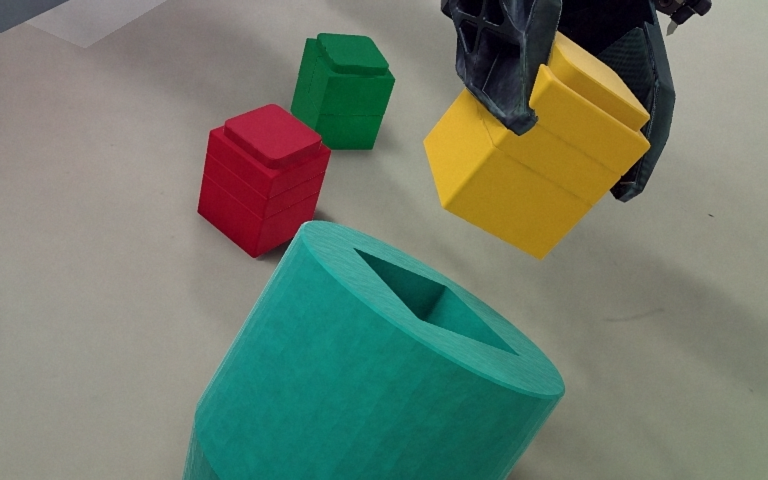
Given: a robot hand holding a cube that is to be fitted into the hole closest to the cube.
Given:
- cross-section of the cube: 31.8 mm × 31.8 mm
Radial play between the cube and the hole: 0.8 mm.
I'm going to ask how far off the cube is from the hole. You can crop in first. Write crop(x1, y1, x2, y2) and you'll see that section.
crop(298, 0, 768, 470)
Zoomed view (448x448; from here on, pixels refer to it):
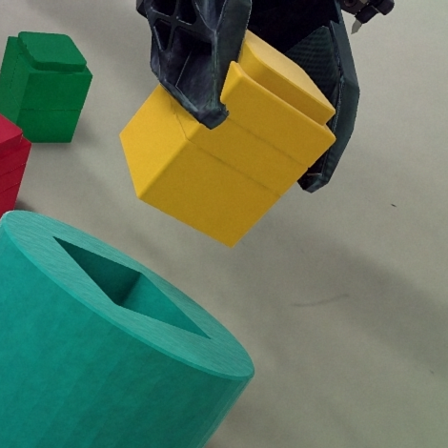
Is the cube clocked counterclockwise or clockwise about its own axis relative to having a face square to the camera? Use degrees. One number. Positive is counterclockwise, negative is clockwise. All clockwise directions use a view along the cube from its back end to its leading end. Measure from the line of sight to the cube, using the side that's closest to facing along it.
31.3
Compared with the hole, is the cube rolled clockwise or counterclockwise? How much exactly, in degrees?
12.5 degrees clockwise
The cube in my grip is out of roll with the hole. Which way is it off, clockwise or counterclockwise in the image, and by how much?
Clockwise, by 12.5°.
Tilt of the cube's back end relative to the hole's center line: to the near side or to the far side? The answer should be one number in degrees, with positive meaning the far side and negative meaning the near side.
-16.1
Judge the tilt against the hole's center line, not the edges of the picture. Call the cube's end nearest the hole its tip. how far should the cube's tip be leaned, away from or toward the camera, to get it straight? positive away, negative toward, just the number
-16.1°
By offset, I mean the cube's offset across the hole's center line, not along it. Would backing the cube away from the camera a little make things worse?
Yes
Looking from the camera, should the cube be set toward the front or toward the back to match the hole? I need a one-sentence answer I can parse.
It should be set toward the front.
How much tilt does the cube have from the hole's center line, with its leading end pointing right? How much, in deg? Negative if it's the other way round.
-8.3
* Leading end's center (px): (174, 189)
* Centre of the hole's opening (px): (130, 286)
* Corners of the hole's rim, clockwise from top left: (51, 235), (142, 273), (212, 340), (115, 304)
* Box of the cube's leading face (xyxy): [118, 133, 232, 249]
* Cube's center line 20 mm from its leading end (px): (222, 134)
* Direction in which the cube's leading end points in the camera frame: [-0.56, 0.69, 0.45]
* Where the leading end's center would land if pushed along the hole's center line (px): (126, 264)
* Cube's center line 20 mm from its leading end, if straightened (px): (214, 125)
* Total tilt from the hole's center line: 18.0 degrees
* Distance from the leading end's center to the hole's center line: 22.9 mm
